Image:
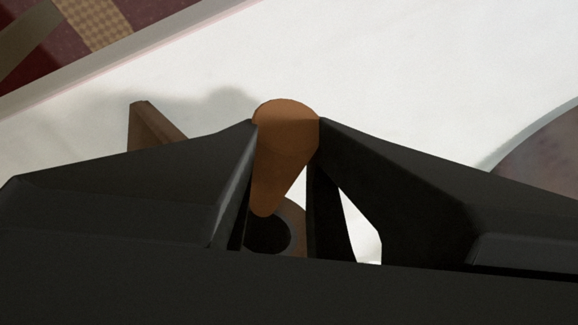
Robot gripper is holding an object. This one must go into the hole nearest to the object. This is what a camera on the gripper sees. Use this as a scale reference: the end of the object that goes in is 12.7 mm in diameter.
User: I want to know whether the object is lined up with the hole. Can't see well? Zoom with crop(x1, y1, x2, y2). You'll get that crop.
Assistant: crop(140, 20, 400, 280)
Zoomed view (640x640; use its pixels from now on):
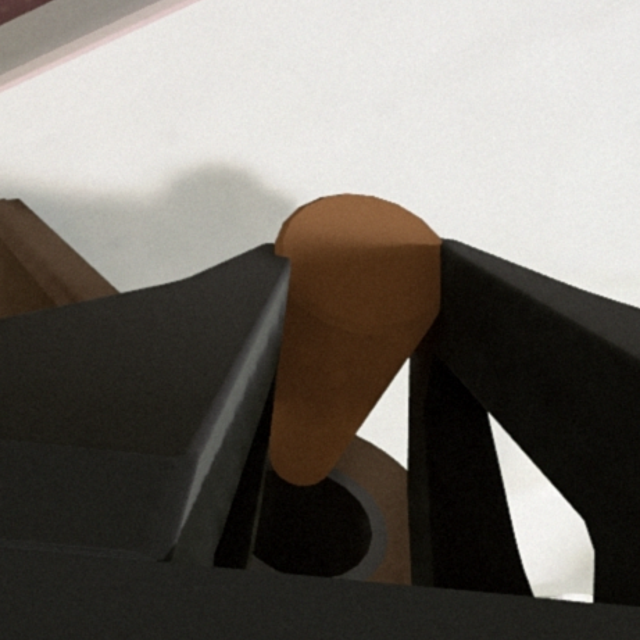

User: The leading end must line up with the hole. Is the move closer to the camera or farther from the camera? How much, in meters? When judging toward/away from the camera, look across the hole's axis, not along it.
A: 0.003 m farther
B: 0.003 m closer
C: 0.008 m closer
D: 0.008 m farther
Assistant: C

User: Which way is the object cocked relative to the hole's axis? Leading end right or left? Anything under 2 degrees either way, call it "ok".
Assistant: ok

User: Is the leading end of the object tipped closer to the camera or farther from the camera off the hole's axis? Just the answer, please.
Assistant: farther

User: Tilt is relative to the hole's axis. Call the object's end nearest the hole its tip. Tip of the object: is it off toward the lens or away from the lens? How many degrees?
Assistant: Away from the lens, 16°
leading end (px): (299, 462)
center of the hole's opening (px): (303, 521)
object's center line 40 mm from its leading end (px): (366, 256)
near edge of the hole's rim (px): (285, 574)
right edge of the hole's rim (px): (371, 544)
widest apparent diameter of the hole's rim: 142 px
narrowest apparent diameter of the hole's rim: 104 px
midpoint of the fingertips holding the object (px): (351, 296)
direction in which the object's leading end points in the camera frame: [-0.21, 0.57, 0.80]
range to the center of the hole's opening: 12.7 cm
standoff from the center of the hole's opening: 0.001 m
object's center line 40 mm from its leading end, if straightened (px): (392, 191)
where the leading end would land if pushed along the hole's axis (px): (297, 469)
